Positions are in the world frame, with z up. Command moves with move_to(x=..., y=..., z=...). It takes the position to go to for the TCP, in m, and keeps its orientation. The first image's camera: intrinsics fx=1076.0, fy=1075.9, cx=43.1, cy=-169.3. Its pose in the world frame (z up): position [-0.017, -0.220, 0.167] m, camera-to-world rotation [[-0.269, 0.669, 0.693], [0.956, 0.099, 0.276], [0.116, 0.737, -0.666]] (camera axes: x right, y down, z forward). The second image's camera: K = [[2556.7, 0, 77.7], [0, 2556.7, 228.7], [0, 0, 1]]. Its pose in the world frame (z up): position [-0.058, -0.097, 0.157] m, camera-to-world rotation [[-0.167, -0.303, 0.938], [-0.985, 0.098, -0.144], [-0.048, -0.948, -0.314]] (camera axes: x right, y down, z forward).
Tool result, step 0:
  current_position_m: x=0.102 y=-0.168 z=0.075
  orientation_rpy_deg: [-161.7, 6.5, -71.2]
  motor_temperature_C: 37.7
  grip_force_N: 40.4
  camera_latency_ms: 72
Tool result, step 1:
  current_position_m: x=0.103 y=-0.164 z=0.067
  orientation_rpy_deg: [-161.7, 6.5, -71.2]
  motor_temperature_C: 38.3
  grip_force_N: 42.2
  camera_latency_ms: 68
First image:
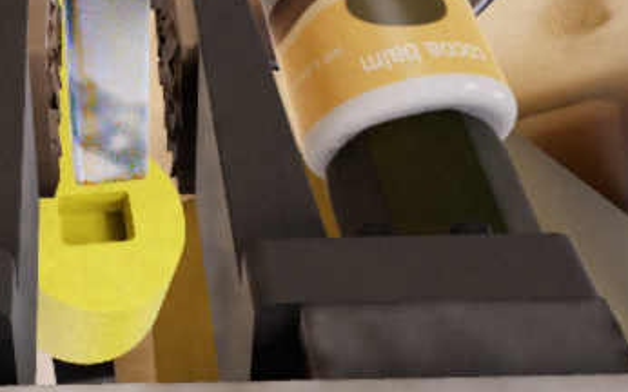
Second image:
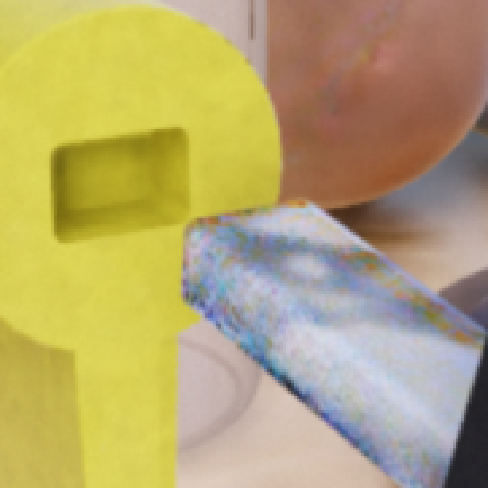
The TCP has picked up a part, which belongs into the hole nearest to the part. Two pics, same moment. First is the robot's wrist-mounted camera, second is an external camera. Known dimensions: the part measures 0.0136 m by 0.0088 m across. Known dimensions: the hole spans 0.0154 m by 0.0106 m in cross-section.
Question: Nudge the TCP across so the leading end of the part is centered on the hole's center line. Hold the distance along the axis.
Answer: move_to(x=0.103, y=-0.164, z=0.066)
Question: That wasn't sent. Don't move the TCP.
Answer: move_to(x=0.103, y=-0.164, z=0.067)
